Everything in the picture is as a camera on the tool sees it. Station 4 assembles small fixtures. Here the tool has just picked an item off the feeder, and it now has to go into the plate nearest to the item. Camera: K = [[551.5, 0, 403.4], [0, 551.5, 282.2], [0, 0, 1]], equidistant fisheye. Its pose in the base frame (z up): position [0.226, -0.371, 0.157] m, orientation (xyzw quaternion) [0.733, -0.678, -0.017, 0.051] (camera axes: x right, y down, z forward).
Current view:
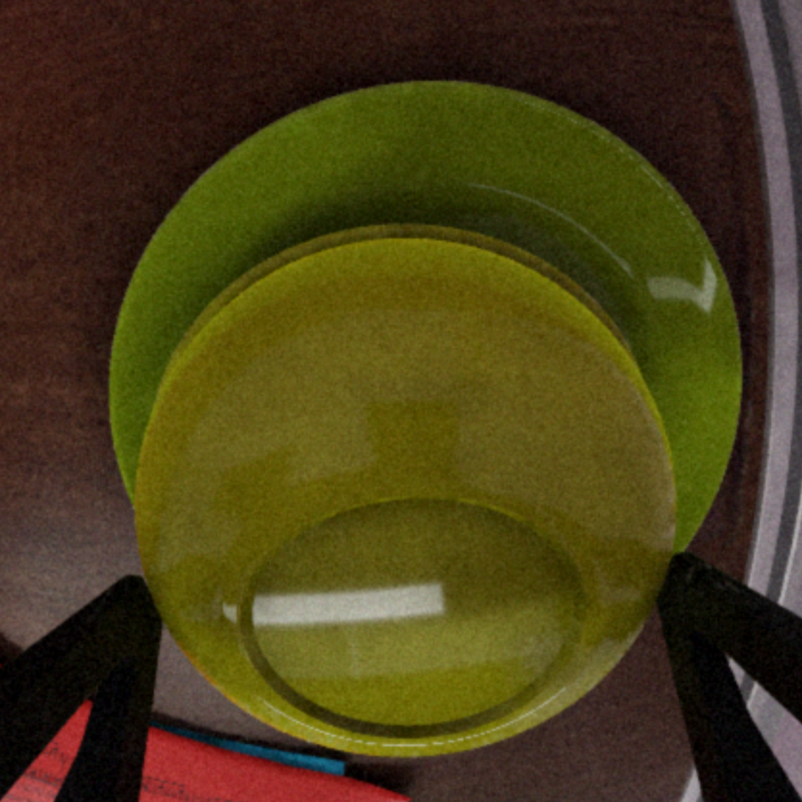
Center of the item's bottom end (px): (404, 491)
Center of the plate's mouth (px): (443, 443)
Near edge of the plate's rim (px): (380, 95)
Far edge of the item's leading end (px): (442, 665)
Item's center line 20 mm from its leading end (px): (408, 540)
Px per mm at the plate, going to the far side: 4.1
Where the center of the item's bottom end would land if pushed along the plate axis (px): (403, 486)
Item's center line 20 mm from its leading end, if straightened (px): (409, 538)
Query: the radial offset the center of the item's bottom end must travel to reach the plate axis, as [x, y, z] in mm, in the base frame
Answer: [11.2, -7.9, 0.0]
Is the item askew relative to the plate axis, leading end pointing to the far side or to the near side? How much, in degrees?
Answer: 1.1 degrees to the near side
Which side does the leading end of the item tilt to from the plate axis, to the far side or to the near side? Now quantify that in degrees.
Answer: 1.1 degrees to the near side
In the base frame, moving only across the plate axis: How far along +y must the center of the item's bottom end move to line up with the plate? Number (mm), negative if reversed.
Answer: -7.9
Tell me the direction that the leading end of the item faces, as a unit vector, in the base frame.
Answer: [0.02, -0.01, -1.00]
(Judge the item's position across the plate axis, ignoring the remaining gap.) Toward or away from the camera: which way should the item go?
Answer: Toward the camera
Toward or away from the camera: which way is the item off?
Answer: Away from the camera
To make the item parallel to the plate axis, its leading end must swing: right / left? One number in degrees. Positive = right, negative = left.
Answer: -0.9
